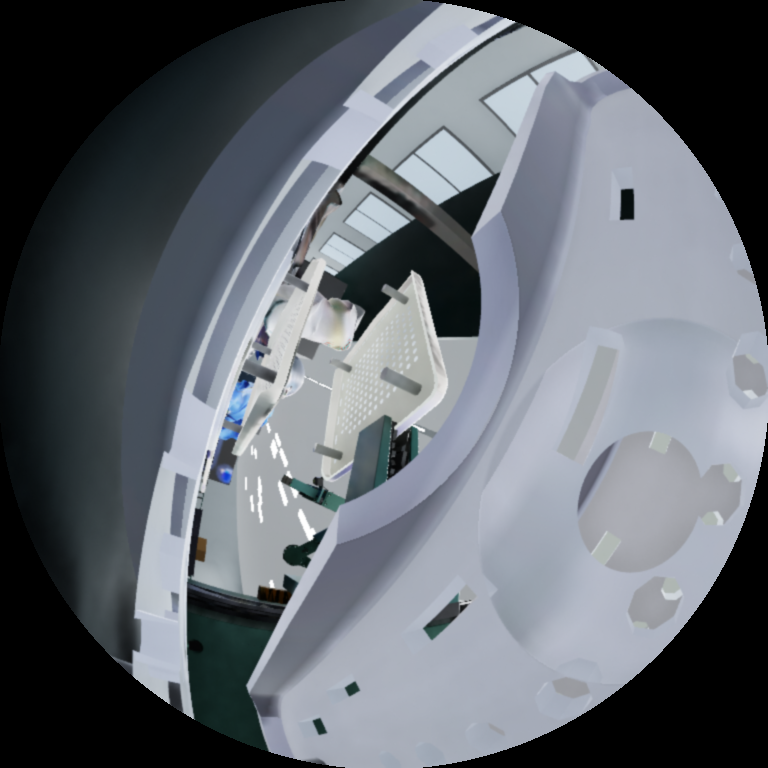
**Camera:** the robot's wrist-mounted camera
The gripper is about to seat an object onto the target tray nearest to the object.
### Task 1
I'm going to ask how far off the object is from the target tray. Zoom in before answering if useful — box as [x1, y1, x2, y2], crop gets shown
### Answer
[150, 160, 610, 620]
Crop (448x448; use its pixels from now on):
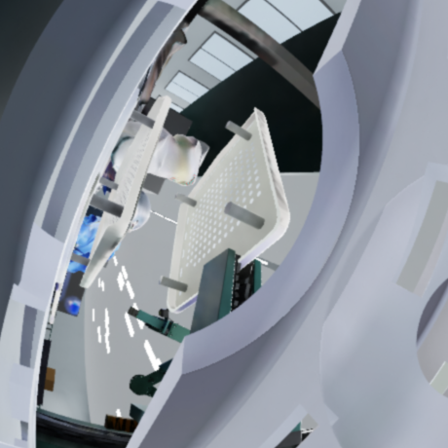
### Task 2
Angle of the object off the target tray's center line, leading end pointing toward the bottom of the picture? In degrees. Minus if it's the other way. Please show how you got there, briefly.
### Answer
Leading end at (193, 199)
20 mm back along its center line: (219, 211)
If it were straight, that would be at (218, 211)
The difference has a component of 0.0 px toward the top of the picture
At about 1.46 px/mm, that's 0.0 / 1.46 = 0.0 mm
Its rear end leans asin(0.0 / 20) = 0° that way
Final answer: 0
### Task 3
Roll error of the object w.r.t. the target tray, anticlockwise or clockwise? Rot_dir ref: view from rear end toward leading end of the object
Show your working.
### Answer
Across its leading end, its midline runs from (167, 234) to (230, 152)
Matched to the target tray, that would run from (168, 229) to (230, 157)
So it's rolled about 6° clockwise
Final answer: clockwise
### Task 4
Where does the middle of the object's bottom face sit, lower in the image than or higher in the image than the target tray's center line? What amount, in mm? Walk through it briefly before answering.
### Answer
Leading end at (193, 199), target tray at (124, 195)
Gap along the axis ≈ 39.2 mm
Pushed straight on, it lands at (139, 174)
Its miss has a component of 25.5 px toward the top of the picture
Scale that way ≈ 1.5 px/mm
Offset = 25.5 / 1.5 = 17.0 mm
Final answer: 17.0 mm higher
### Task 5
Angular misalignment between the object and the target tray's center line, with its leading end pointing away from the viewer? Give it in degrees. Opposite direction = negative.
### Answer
5
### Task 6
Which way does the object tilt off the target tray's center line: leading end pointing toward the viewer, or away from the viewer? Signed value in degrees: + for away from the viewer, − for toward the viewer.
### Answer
5
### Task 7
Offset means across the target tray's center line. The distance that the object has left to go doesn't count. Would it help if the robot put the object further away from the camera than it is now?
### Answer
Yes
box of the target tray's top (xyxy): [87, 93, 176, 290]
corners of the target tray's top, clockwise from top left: (176, 93), (134, 225), (87, 290), (120, 183)
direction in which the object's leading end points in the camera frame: [-0.83, -0.38, -0.41]
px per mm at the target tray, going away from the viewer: 0.2
